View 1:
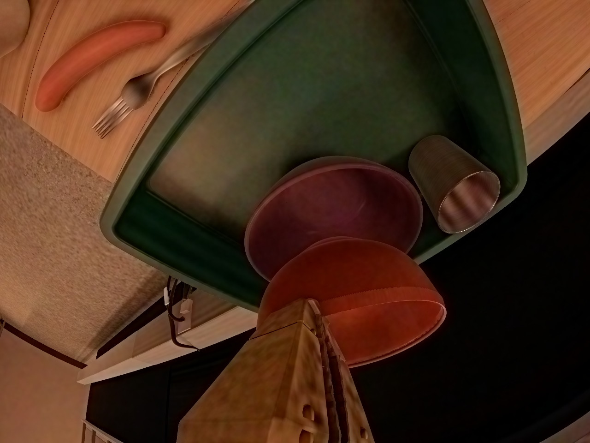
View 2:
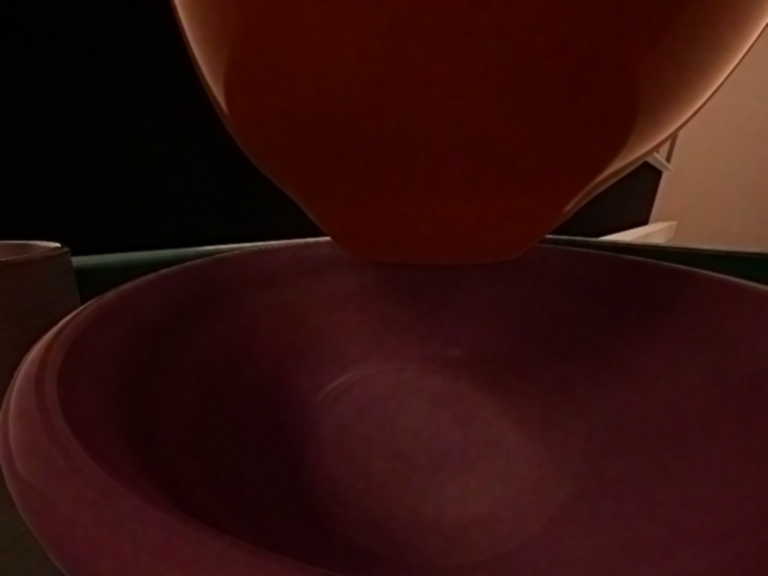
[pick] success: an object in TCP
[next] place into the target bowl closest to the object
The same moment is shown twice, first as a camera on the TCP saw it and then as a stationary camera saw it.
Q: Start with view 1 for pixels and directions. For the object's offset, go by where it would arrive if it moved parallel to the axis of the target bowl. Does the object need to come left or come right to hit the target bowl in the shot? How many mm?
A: Right, 6.9 mm
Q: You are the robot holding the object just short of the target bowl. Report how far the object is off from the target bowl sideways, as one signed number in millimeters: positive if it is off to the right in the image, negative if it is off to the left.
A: -6.9 mm
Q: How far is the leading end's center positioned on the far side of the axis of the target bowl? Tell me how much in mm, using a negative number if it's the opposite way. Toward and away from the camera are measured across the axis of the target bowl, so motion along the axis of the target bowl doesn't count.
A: 16.2
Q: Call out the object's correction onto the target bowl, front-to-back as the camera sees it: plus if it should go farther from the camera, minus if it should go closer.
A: -16.2 mm
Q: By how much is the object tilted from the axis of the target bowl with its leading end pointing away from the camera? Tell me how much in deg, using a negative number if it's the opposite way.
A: -1
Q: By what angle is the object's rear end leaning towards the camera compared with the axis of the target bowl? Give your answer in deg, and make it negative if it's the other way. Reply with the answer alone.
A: -1
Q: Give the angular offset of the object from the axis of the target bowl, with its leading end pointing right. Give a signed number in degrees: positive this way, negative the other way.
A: 0
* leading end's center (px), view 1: [334, 260]
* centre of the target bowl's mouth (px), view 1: [338, 244]
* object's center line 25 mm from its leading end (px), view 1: [339, 283]
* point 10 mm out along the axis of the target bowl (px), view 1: [340, 254]
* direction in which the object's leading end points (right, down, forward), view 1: [-0.10, -0.69, 0.72]
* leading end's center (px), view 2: [427, 248]
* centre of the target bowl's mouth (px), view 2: [427, 263]
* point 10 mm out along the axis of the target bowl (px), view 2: [428, 231]
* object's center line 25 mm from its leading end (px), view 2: [429, 176]
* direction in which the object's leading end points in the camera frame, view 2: [0.00, 0.96, 0.28]
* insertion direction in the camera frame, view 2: [0.00, 0.96, 0.29]
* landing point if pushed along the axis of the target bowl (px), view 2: [426, 254]
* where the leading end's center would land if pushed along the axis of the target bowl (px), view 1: [333, 258]
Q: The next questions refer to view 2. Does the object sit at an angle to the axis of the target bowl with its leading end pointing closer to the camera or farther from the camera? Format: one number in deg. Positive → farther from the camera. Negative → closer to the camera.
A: -1
